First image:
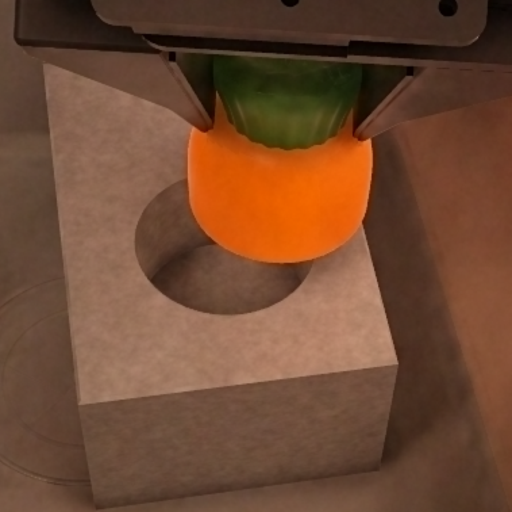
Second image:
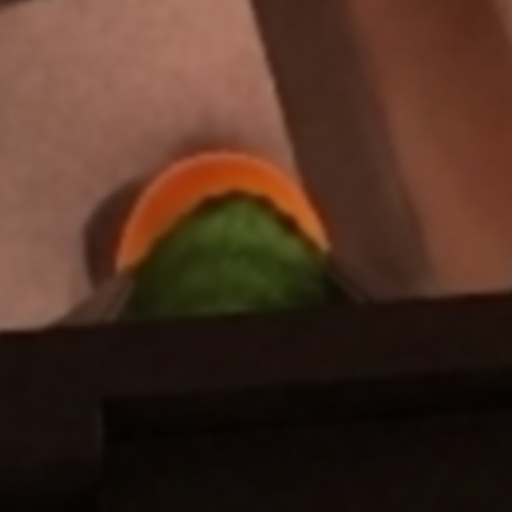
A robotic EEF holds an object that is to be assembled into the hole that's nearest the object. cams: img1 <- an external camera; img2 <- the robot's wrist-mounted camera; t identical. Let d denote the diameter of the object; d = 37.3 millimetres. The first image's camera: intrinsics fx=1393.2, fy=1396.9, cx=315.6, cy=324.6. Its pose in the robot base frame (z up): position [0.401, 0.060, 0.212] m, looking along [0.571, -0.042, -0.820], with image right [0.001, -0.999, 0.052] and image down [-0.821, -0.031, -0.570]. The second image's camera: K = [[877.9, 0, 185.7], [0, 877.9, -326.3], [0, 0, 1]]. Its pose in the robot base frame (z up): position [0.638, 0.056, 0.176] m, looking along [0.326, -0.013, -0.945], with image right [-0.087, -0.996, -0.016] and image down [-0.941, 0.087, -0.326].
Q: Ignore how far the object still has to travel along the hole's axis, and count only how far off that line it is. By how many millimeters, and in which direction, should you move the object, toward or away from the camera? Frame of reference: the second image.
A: 5.9 mm away from the camera

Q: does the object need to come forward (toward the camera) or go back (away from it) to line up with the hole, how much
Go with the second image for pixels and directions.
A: back, 5.9 mm

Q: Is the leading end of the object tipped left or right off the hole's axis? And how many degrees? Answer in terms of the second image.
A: 1 degree right

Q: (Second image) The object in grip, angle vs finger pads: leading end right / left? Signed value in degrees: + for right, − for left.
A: +1

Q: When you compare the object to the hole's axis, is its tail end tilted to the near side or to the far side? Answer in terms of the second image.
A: Near side
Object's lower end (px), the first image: (278, 199)
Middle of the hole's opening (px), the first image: (225, 240)
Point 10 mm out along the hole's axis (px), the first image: (225, 210)
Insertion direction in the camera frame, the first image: [-0.05, 0.57, 0.82]
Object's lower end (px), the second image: (223, 265)
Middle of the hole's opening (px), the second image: (168, 286)
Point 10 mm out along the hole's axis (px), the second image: (166, 304)
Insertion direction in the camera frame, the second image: [0.02, 0.33, 0.95]
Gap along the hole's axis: 8.4 mm
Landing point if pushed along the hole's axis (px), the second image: (222, 251)
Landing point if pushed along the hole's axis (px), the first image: (277, 224)

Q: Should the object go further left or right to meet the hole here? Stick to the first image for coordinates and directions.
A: left

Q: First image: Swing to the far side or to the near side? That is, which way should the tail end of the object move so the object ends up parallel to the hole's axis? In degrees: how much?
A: 5 degrees to the near side

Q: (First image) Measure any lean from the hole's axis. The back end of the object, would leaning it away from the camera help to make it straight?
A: No
